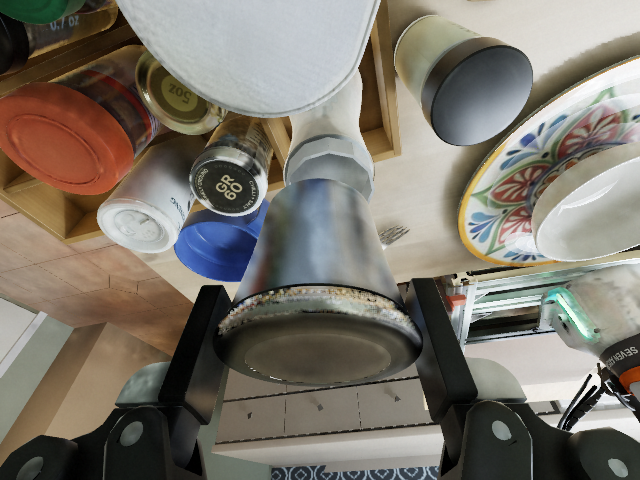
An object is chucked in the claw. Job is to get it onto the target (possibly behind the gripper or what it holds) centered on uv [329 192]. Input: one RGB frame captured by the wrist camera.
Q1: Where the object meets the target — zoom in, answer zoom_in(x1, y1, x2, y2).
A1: zoom_in(170, 90, 500, 420)
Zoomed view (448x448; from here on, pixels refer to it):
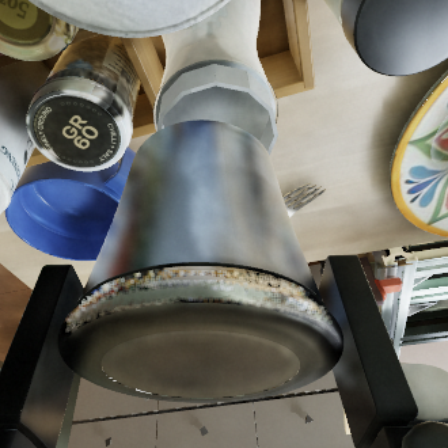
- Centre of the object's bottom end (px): (202, 178)
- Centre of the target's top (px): (216, 138)
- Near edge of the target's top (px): (215, 82)
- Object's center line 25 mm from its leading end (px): (201, 236)
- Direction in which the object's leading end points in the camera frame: [0.00, -0.74, 0.67]
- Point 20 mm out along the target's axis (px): (219, 175)
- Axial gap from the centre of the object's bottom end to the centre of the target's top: 15.1 mm
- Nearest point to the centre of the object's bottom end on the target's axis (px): (218, 166)
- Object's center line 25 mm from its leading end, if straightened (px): (203, 235)

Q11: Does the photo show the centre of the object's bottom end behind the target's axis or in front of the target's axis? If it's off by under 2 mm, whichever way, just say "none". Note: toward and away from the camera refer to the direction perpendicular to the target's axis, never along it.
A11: Behind

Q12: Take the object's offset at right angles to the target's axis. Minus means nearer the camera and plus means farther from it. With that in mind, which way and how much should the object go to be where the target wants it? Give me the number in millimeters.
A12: -5.1 mm

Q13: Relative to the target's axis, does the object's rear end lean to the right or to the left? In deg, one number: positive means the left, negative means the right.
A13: 1.1

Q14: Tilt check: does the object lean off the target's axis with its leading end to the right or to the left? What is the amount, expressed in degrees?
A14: 1.1° right

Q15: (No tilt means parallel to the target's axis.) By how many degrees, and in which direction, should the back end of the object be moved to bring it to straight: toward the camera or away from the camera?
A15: 1.6°, toward the camera

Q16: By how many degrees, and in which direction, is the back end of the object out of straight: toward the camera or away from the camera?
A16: 1.6°, away from the camera
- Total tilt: 2.0°
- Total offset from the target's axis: 7.6 mm
